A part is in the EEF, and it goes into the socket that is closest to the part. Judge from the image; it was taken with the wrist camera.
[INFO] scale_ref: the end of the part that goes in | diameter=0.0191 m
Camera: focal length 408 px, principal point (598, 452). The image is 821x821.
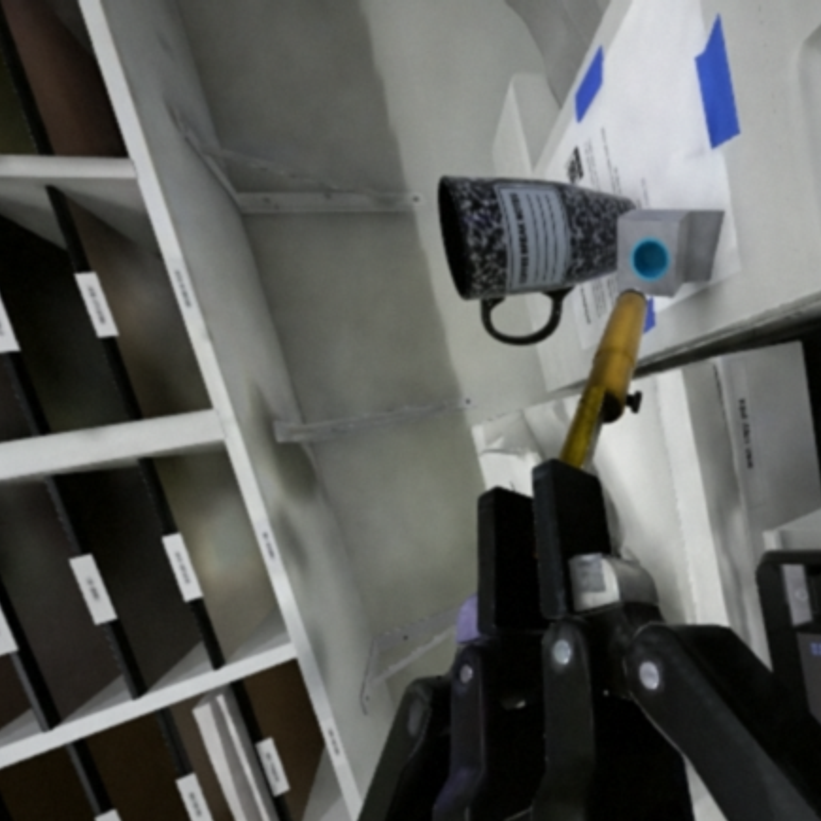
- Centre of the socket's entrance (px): (649, 259)
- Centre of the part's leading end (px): (635, 292)
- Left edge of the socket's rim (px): (633, 258)
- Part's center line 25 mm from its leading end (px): (630, 308)
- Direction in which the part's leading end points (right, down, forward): [0.18, -0.66, 0.73]
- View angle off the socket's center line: 21°
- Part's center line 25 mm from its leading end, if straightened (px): (622, 306)
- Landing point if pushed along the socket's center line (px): (647, 278)
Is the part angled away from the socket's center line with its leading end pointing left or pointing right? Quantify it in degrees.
11° left
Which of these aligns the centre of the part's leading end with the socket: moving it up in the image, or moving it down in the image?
Up
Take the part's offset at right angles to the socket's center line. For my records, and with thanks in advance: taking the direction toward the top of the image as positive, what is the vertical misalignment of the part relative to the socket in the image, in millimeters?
-12 mm
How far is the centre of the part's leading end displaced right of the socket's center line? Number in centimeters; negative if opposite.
-0.1
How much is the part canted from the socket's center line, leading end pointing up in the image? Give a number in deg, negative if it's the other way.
1
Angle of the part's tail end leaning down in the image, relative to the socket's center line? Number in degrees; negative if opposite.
1
